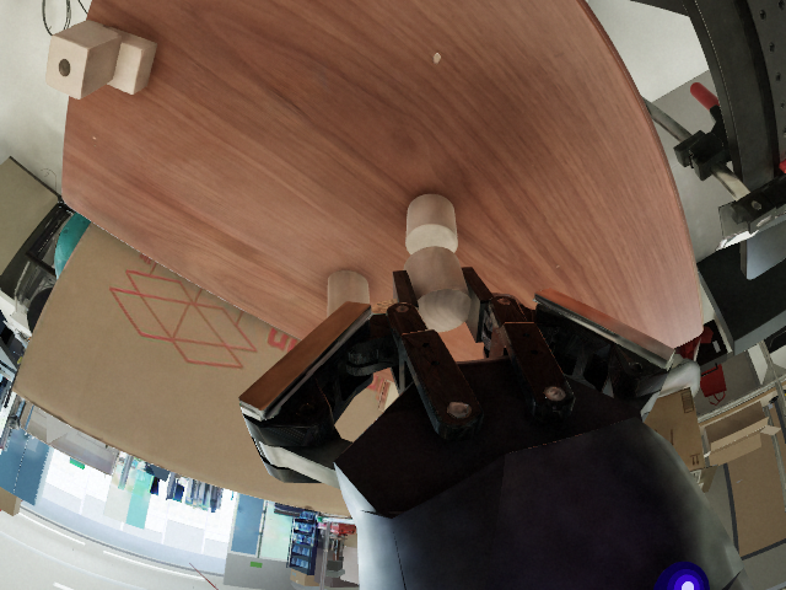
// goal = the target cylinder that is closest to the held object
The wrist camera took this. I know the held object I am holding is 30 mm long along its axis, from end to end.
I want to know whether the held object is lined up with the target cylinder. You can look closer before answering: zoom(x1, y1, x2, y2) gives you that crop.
zoom(380, 190, 560, 370)
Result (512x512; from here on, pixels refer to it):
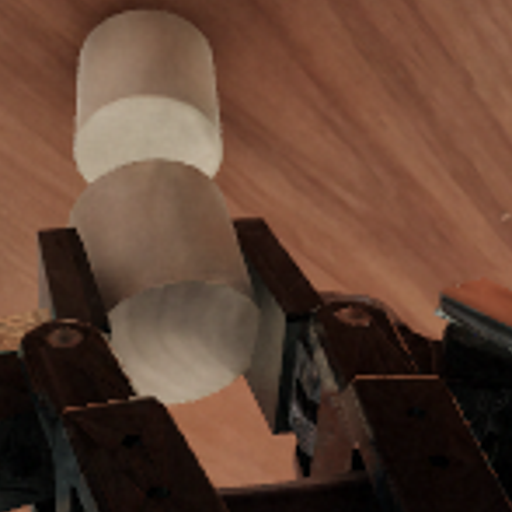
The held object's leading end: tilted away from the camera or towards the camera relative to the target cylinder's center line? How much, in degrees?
6 degrees away
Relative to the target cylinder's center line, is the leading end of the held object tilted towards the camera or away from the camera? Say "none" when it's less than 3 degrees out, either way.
away
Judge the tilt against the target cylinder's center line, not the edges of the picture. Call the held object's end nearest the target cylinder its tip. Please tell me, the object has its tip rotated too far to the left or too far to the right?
Too far to the left.
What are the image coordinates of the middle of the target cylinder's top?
(148, 154)
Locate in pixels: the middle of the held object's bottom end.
(147, 222)
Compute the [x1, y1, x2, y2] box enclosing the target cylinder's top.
[74, 97, 222, 207]
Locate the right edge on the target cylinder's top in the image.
(223, 153)
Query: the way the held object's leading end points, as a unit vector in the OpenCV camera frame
[-0.09, -0.70, 0.71]
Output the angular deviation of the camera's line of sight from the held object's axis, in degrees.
41
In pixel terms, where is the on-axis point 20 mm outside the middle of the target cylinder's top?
(150, 230)
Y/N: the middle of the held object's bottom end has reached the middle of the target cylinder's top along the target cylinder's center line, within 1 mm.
no
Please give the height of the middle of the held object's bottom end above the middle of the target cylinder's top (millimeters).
20
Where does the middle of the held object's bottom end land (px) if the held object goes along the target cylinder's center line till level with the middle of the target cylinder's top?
(145, 147)
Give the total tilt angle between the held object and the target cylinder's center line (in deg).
11
